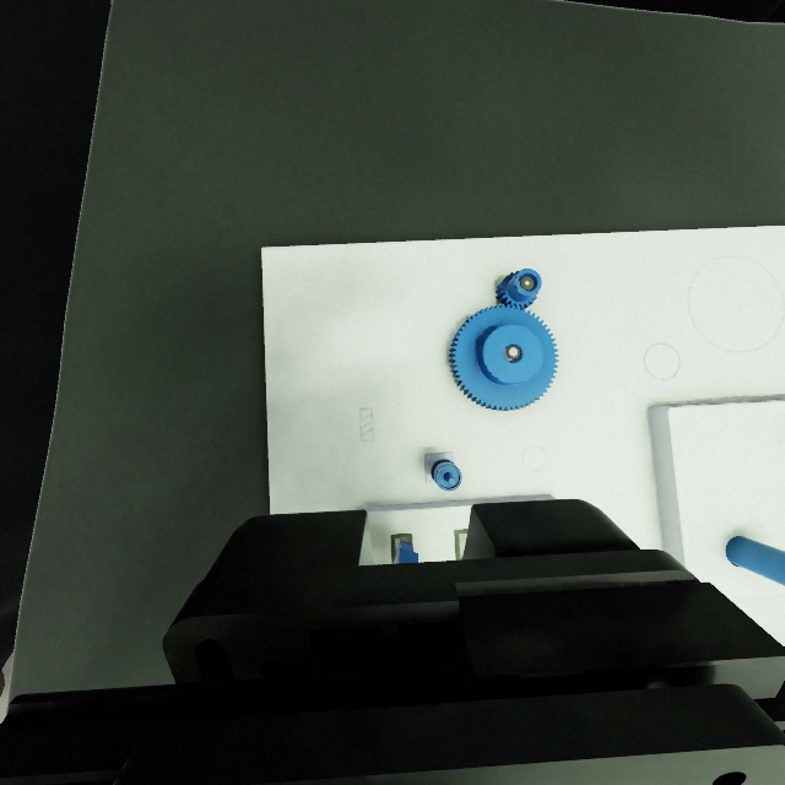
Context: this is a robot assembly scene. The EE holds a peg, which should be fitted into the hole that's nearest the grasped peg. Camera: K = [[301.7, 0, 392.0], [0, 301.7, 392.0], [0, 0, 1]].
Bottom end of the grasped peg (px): (401, 557)
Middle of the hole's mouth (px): (402, 556)
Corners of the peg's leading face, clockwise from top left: (400, 539), (412, 543), (402, 575), (390, 572)
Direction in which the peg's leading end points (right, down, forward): [-0.02, -0.09, 1.00]
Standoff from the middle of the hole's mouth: 11.8 mm
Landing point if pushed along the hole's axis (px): (400, 547)
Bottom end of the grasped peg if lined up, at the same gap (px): (403, 567)
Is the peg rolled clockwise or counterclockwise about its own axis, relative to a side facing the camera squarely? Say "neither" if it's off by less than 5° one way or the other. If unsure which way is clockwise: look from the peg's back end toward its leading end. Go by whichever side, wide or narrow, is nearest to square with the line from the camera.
Clockwise
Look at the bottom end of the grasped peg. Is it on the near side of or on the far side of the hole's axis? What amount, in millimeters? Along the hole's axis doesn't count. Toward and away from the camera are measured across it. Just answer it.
4.9 mm to the near side
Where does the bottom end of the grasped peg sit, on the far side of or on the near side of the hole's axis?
Near side
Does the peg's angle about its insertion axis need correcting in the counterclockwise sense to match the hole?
Yes.
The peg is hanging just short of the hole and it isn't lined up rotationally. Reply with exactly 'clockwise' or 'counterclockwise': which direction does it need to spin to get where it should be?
counterclockwise
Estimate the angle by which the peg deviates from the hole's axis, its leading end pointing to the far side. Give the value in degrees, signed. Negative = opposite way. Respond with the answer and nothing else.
-8
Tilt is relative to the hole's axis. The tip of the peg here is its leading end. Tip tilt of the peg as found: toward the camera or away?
As found, the tip is tilted 8° toward the camera.
